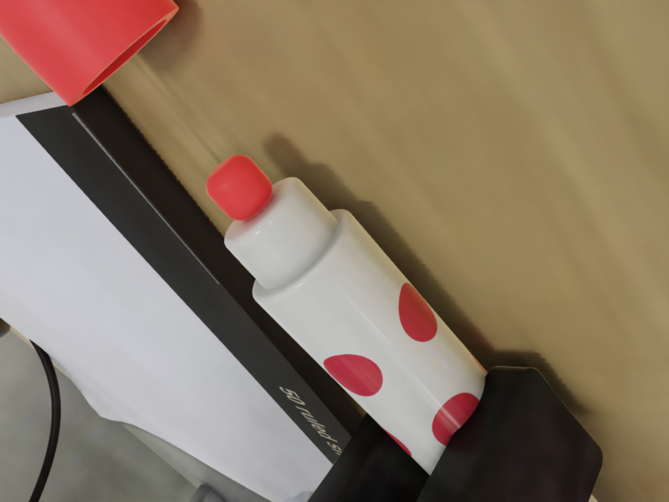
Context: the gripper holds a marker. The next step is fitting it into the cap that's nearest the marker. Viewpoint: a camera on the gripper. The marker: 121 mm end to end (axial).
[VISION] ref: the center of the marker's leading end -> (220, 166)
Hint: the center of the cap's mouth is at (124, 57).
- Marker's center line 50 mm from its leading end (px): (448, 414)
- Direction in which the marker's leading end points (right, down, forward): [-0.62, -0.70, -0.35]
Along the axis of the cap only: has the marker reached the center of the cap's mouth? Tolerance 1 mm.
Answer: No
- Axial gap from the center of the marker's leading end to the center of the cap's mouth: 16 mm
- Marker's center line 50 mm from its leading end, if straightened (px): (449, 413)
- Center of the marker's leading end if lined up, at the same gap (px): (220, 161)
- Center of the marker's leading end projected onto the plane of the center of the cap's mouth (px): (119, 58)
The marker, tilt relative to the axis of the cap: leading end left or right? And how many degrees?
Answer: 0°
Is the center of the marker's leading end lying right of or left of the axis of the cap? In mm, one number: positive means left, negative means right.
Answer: 1
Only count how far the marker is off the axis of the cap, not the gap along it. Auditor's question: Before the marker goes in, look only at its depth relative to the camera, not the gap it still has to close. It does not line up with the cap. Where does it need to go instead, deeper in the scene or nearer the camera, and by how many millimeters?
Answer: Deeper in the scene, 3 mm
